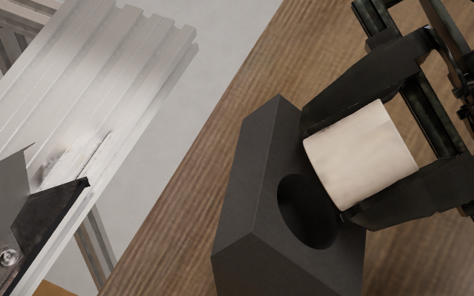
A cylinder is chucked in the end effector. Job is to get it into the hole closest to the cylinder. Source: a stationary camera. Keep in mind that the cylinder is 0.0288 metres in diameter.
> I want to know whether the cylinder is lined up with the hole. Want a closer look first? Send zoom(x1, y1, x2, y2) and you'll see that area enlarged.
zoom(250, 96, 450, 296)
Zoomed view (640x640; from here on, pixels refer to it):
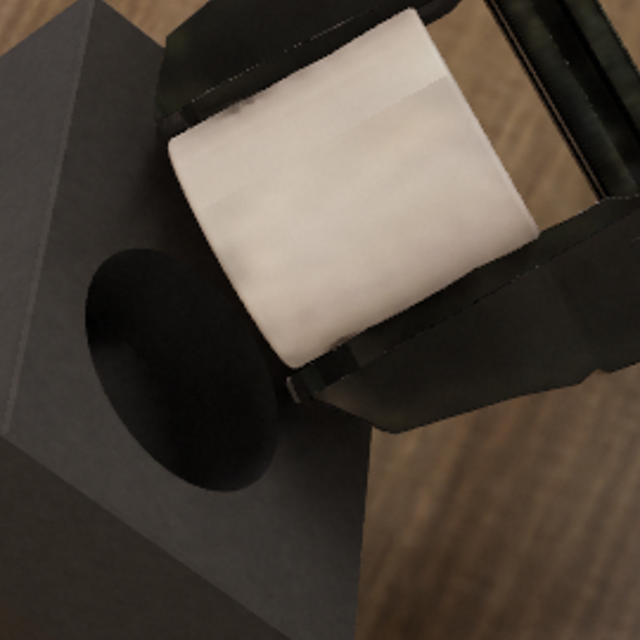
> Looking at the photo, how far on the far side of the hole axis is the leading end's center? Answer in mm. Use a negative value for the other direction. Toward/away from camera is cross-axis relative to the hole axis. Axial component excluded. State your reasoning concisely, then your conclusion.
Leading end at (229, 255), hole at (184, 368)
Gap along the axis ≈ 11.4 mm
Pushed straight in, it lands at (158, 300)
Its miss has a component of 14.4 px away from the camera
Scale that way ≈ 5.19 px/mm
Offset = 14.4 / 5.19 = 2.8 mm
Answer: +2.8
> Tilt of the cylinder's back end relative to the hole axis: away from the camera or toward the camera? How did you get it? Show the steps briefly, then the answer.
If it were straight, the cylinder would be seen about 56° from end-on
It's seen about 84° from end-on
Its back end leans 84 - 56 = 28° away from the camera, so its leading end points toward the camera
Answer: Away
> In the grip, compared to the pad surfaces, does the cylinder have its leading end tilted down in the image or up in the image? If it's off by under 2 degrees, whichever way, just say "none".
none
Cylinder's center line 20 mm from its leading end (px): (389, 168)
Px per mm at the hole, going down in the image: 9.0
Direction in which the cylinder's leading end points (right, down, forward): [-0.86, 0.48, 0.16]
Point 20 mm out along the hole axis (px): (312, 290)
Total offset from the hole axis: 8.4 mm
